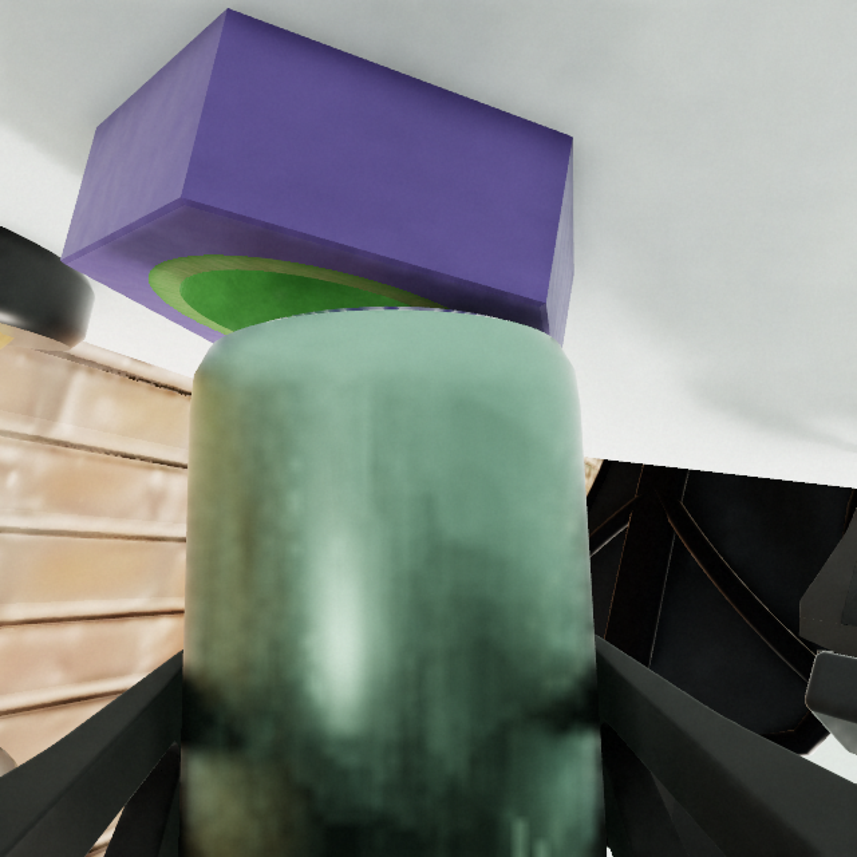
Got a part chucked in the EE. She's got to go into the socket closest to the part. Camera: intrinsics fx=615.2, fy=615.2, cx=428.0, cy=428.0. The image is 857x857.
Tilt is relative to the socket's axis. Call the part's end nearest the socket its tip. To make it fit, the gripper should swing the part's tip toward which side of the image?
Right
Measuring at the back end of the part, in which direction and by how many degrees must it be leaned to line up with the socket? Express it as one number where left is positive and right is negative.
+12°
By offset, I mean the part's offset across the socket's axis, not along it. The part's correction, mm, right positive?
-11.5 mm
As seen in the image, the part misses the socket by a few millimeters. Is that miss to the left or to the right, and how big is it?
To the right, 11.5 mm
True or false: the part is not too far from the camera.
True
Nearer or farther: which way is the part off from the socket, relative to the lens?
Nearer
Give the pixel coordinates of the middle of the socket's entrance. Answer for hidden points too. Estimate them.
(333, 332)
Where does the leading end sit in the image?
(387, 353)
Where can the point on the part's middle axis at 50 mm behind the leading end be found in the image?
(393, 643)
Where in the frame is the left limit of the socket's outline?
(183, 298)
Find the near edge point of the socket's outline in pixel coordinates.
(336, 282)
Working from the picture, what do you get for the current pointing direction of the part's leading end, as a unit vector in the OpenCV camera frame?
[-0.03, -0.99, 0.13]
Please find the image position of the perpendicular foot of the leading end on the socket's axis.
(324, 376)
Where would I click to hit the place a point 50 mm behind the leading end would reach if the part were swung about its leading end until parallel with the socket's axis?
(332, 638)
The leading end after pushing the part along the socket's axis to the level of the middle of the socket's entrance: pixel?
(398, 296)
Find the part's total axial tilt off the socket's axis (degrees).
12°
